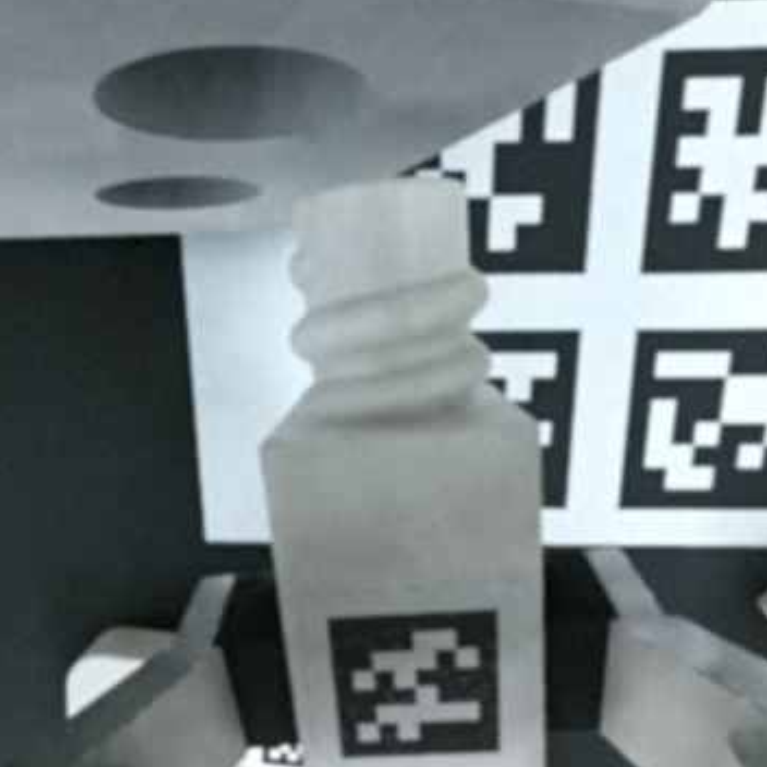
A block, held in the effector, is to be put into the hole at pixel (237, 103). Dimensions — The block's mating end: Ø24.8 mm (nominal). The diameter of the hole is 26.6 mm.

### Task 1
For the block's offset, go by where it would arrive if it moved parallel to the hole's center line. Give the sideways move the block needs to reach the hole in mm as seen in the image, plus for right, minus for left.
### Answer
-14.2 mm
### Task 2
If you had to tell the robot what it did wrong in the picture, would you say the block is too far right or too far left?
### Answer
I'd say it's too far right.
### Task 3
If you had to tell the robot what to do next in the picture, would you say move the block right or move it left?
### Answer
I'd say move it left.
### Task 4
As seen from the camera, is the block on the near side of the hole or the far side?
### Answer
far
